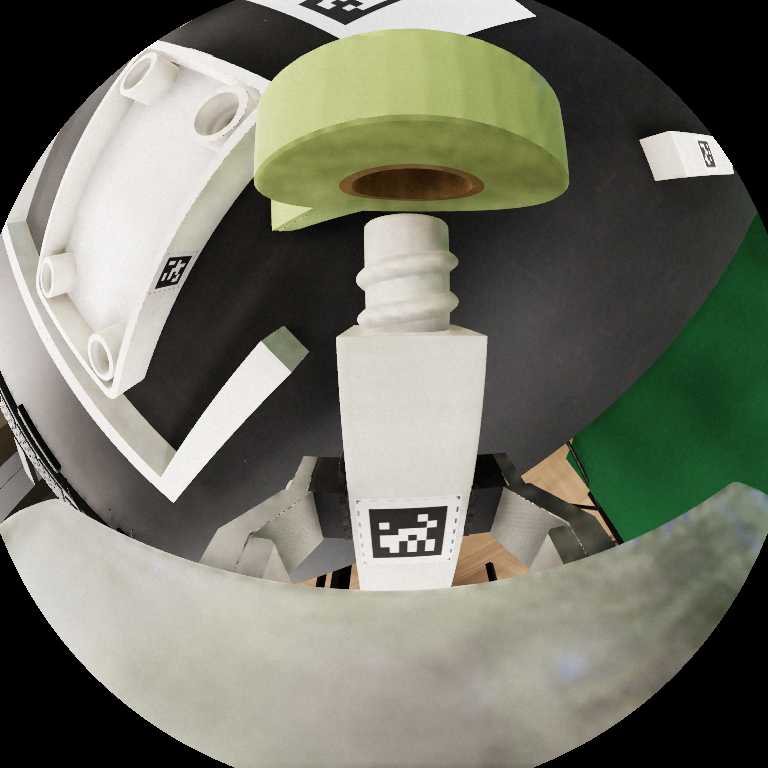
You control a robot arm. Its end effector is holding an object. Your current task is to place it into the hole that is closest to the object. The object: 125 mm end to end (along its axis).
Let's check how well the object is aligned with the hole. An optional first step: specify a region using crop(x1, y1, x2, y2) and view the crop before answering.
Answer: crop(130, 110, 600, 580)
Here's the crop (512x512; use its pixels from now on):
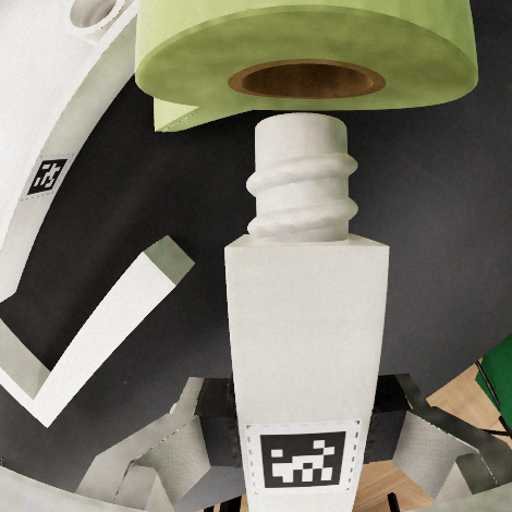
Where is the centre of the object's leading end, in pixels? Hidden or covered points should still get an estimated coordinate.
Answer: (300, 124)
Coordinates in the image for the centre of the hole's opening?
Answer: (306, 83)
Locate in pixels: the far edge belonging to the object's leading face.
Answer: (301, 135)
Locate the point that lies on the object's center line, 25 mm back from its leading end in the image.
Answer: (302, 234)
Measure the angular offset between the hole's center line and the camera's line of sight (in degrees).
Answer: 75
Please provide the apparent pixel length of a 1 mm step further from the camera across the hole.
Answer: 1.1
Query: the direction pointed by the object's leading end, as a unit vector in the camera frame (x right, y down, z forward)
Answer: [-0.02, -0.96, -0.28]
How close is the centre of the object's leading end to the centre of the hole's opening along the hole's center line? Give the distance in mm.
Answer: 10 mm
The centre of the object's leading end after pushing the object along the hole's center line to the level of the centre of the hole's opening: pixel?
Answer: (299, 83)
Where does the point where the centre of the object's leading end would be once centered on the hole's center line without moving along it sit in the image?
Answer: (307, 124)
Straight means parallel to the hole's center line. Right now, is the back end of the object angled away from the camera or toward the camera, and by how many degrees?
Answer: Toward the camera, 8 degrees
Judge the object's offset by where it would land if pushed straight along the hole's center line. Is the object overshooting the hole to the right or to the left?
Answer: left
